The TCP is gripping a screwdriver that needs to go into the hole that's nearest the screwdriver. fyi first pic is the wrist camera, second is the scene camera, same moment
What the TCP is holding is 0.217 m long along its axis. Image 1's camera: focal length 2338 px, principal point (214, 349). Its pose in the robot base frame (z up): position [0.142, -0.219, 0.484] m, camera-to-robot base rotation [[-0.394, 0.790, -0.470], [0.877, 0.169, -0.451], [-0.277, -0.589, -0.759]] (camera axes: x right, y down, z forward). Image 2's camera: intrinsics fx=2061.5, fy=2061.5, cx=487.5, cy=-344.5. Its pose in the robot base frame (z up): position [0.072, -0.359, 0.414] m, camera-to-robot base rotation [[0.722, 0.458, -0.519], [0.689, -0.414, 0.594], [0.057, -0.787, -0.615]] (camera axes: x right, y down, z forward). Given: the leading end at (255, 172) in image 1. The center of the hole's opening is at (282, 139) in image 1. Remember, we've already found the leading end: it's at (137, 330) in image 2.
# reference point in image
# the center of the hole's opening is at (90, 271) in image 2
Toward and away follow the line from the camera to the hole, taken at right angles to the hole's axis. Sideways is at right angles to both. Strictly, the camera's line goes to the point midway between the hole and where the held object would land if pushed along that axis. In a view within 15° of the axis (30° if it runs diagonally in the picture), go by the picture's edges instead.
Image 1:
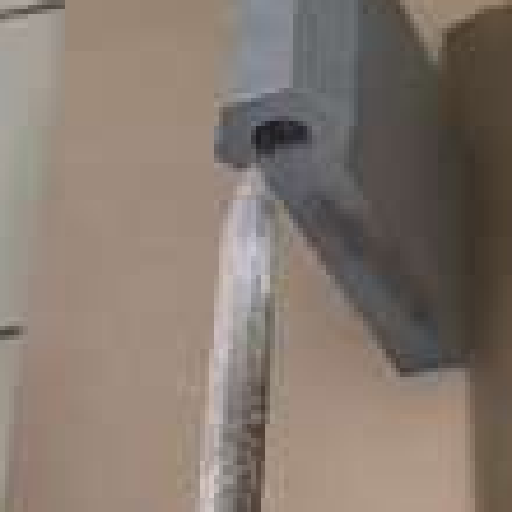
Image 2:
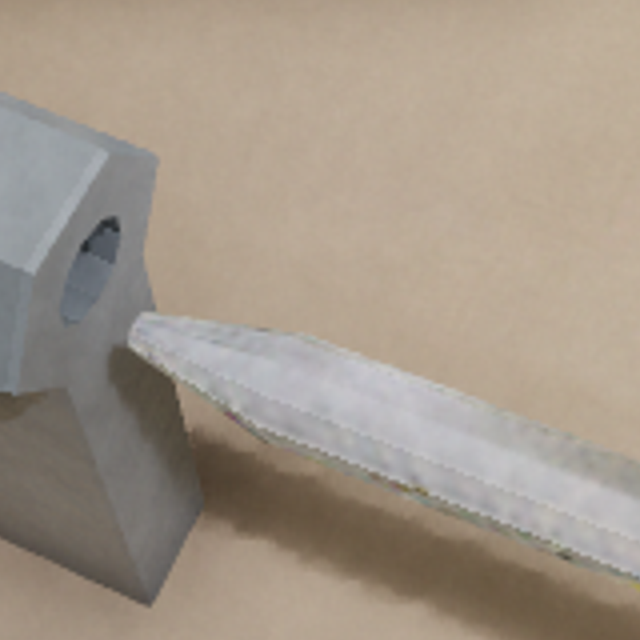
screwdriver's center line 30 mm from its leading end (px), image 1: (238, 410)
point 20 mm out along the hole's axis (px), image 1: (273, 296)
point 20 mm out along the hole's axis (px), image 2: (424, 412)
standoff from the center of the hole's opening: 4 mm
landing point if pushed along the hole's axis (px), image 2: (66, 300)
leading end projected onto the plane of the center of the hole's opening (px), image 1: (257, 139)
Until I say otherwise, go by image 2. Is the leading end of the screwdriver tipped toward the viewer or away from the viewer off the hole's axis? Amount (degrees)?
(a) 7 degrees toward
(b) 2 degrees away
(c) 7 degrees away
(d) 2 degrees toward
b
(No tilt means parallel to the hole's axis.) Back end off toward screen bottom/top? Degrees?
Toward screen top, 2°
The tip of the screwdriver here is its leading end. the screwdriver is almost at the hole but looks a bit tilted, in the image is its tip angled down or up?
its tip is angled down.
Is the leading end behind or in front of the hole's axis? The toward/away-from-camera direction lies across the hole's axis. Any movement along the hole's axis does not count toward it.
in front
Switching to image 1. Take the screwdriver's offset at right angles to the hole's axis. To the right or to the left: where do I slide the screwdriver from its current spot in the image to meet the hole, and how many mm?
To the right, 2 mm
